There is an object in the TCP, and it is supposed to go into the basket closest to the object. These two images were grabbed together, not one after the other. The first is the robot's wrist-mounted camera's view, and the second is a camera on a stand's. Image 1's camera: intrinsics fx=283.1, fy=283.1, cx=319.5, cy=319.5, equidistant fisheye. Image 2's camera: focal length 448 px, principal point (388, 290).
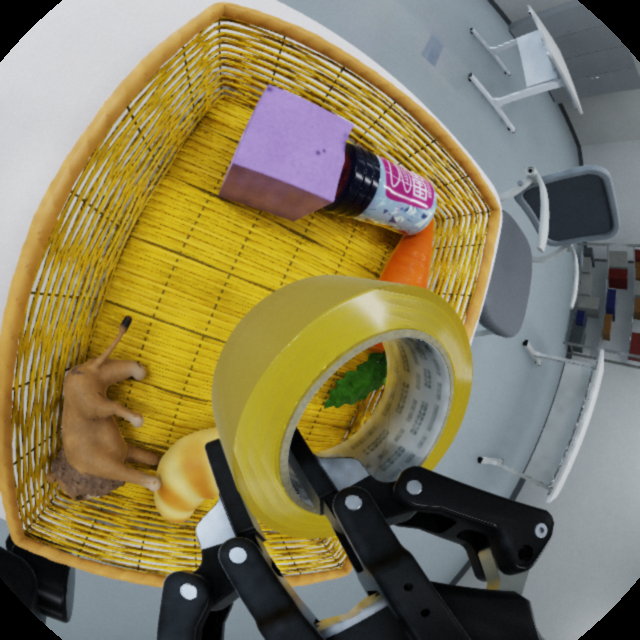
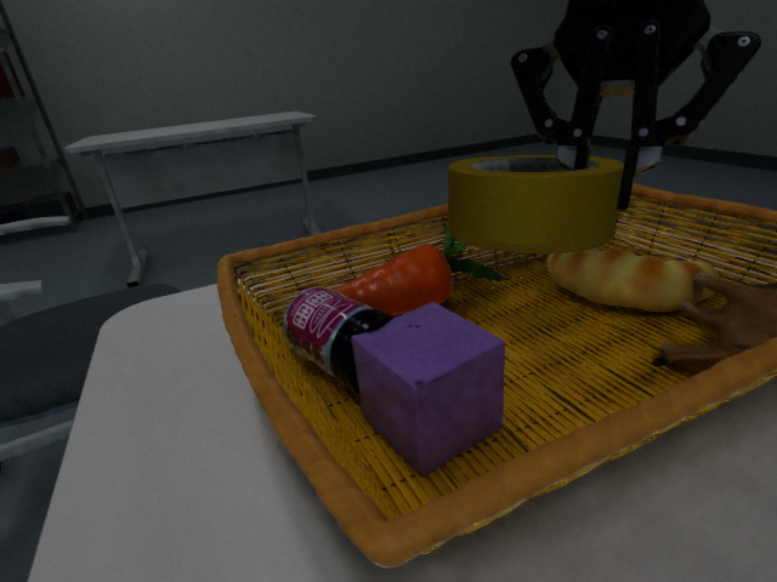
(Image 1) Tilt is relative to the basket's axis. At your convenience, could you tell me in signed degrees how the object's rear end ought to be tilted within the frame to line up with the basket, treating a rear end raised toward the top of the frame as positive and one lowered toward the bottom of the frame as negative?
+5°

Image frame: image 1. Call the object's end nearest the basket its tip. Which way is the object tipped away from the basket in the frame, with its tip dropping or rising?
rising

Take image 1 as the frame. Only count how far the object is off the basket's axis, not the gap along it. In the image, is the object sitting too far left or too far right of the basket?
Right

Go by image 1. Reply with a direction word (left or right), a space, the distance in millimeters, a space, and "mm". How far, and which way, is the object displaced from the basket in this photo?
right 12 mm

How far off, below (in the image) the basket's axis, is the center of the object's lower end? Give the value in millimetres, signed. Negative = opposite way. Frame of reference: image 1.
15

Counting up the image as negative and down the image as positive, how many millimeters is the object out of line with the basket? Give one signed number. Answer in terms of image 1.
+15 mm
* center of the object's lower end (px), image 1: (326, 389)
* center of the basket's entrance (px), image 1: (294, 357)
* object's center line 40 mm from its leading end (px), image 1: (375, 429)
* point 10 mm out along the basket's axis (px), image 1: (302, 362)
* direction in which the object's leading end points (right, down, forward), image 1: [-0.46, -0.20, 0.86]
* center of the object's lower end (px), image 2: (526, 229)
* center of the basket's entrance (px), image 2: (532, 254)
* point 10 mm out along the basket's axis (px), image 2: (533, 241)
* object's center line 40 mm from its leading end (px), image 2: (531, 172)
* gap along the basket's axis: 11 mm
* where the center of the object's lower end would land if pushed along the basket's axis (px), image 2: (526, 244)
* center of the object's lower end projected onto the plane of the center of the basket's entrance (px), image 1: (316, 382)

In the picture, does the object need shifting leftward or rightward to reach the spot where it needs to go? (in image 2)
It needs shifting rightward.
